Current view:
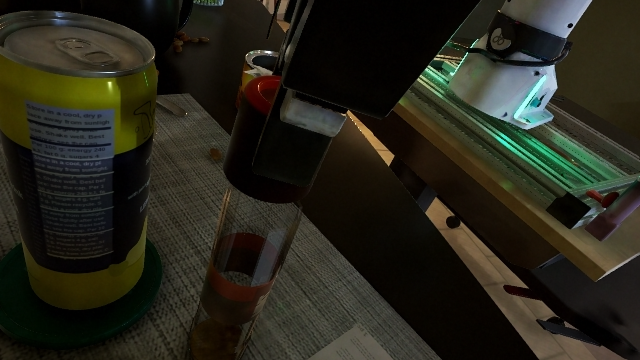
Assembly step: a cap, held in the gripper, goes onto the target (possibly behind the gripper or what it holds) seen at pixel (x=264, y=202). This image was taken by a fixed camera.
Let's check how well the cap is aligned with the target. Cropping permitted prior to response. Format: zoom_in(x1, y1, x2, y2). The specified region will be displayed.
zoom_in(200, 110, 370, 280)
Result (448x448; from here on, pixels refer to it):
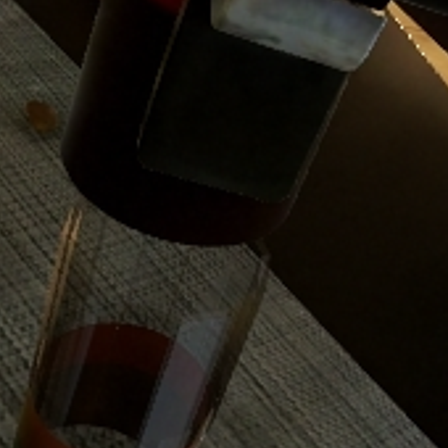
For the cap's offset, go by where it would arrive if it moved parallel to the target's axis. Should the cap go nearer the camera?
Yes
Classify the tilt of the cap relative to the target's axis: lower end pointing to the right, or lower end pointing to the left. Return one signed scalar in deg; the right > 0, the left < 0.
-1.0
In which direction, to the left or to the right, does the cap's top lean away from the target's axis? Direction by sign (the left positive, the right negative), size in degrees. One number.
-1.0
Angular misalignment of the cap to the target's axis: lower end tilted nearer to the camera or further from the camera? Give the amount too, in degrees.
0.4° nearer
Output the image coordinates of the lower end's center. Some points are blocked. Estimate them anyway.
(180,168)
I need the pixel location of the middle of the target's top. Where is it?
(169,244)
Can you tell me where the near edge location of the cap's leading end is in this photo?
(157,241)
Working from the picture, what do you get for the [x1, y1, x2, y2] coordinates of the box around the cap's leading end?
[60, 99, 292, 248]
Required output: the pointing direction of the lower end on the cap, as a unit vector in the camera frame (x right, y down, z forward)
[-0.33, 0.76, 0.56]
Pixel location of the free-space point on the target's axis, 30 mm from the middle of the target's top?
(218,87)
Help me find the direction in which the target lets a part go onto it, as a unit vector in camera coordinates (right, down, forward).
[-0.31, 0.76, 0.56]
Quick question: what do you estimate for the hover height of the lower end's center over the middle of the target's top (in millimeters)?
5
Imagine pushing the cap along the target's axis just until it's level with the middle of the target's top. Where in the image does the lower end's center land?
(172,192)
